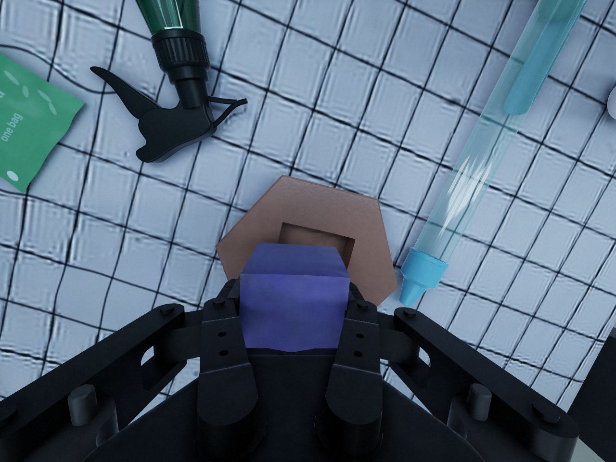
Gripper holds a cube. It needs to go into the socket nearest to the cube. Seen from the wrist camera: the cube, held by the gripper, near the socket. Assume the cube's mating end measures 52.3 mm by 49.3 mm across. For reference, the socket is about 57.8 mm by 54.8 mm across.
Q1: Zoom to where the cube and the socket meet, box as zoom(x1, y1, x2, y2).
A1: zoom(180, 180, 380, 380)
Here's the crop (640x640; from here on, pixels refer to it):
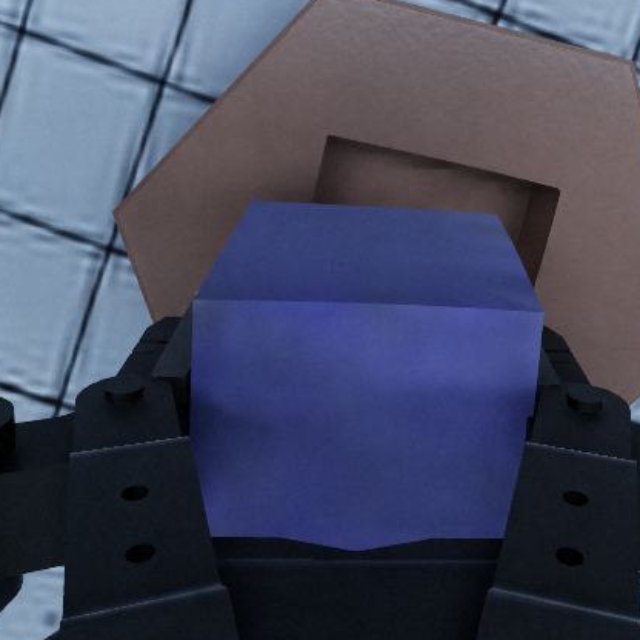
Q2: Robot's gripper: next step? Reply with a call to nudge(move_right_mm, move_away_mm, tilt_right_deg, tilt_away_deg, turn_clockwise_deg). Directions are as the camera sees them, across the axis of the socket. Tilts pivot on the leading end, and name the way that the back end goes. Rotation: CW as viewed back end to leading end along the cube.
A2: nudge(11.4, -1.3, 0, -2, 10)
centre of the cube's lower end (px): (367, 327)
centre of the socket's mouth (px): (415, 280)
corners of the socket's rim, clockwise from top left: (327, 132), (562, 188), (496, 416), (271, 369)
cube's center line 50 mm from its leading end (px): (370, 470)
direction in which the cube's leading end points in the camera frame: [-0.06, -0.22, 0.97]
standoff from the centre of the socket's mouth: 0.0214 m
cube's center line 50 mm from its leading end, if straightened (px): (370, 459)
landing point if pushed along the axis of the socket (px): (367, 291)
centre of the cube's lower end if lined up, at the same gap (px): (422, 314)
